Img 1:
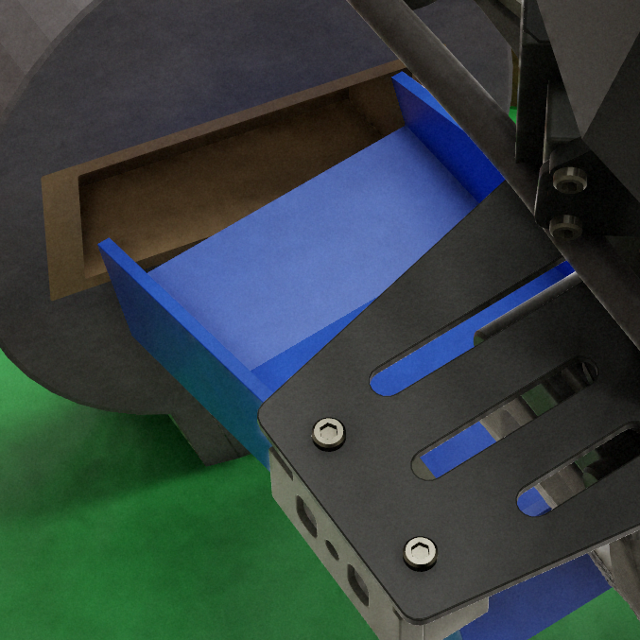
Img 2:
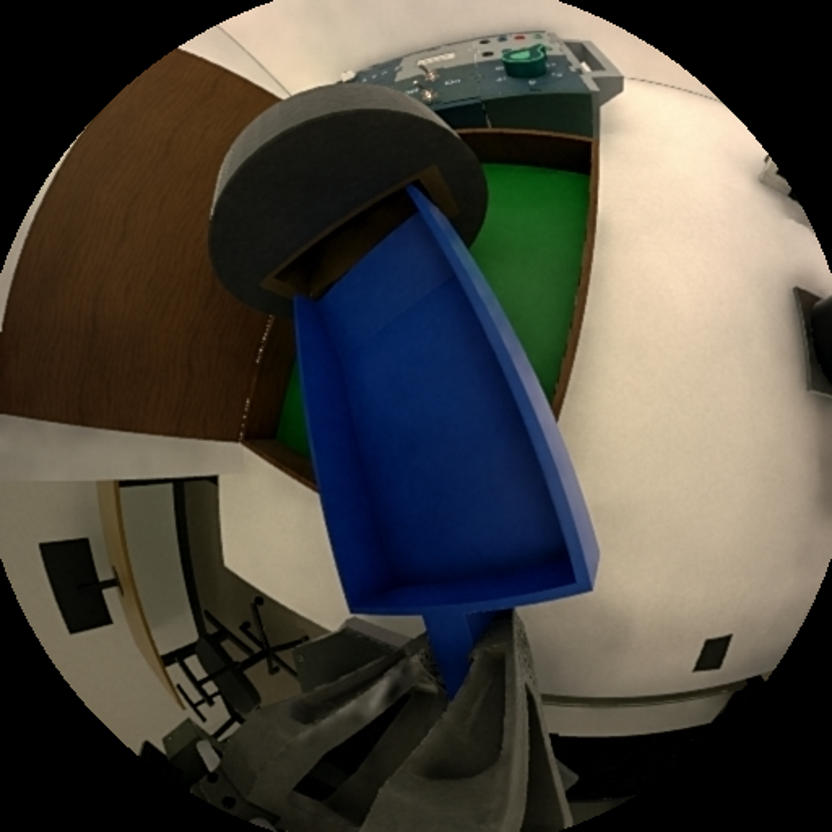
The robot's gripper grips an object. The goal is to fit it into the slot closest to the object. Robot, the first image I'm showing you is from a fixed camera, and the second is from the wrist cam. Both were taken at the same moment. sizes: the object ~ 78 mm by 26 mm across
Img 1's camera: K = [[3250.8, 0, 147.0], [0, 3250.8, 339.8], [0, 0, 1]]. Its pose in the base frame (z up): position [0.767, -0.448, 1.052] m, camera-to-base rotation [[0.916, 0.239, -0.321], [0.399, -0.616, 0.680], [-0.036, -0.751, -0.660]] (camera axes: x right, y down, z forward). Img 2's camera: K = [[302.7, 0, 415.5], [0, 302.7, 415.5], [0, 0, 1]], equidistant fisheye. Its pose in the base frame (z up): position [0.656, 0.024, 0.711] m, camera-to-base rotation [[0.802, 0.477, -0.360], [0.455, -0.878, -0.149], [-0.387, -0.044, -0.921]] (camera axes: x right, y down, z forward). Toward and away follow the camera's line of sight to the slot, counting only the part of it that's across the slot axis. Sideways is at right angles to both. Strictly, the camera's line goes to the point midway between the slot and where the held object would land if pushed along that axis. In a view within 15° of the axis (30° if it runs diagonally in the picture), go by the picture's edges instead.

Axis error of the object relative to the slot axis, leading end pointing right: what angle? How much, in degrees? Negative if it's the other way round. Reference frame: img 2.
2
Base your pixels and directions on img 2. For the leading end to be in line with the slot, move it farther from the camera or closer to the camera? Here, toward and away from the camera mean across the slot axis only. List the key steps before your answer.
Img 2: leading end at [364, 256], slot at [355, 242]
Img 1: leading end at [267, 203], slot at [249, 171]
Let g be the gap along the axis, d the offset away from img 2's camera, and s the offset to the right in img 2
s ≈ 1.9 mm
In img 2 it looks 7.5 mm out along the axis: 0.71 g + 0.7 d - 0.01 s = 7.5
In img 1 it looks -1.4 mm across the axis (right is positive): -0.77 d + 0.64 s = -1.4
Solving: g = 7.2 mm, d = 3.4 mm
=> Closer
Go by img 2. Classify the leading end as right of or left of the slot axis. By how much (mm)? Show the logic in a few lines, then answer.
Leading end at [364, 256], slot at [355, 242]
Gap along the axis ≈ 7.2 mm
Pushed straight in, it lands at [361, 245]
Its miss has a component of 4.1 px right
Scale that way ≈ 2.15 px/mm
Offset = 4.1 / 2.15 = 1.9 mm
=> Right, 1.9 mm
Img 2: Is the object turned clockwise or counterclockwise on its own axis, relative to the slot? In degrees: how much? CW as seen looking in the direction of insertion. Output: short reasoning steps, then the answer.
Across its leading end, its midline runs from [313, 306] to [430, 201]
Matched to the slot, that would run from [302, 300] to [438, 212]
So it's rolled about 11° counterclockwise
=> Counterclockwise, 11°
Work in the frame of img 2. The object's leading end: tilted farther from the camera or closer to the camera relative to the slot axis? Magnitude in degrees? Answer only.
Farther, 9°
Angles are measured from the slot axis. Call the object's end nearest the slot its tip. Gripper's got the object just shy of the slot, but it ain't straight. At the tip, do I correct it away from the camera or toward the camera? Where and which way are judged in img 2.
Toward
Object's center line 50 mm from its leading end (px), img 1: [384, 303]
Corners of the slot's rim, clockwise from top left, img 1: [77, 176], [412, 65], [410, 167], [85, 279]
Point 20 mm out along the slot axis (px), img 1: [292, 223]
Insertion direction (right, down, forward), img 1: [-0.43, -0.58, 0.69]
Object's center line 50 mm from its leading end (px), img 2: [388, 338]
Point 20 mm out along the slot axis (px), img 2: [365, 272]
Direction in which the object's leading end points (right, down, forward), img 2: [-0.27, -0.90, 0.33]
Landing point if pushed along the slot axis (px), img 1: [252, 184]
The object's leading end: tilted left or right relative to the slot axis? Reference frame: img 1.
Left
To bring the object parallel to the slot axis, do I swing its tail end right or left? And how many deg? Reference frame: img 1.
Left, 6°
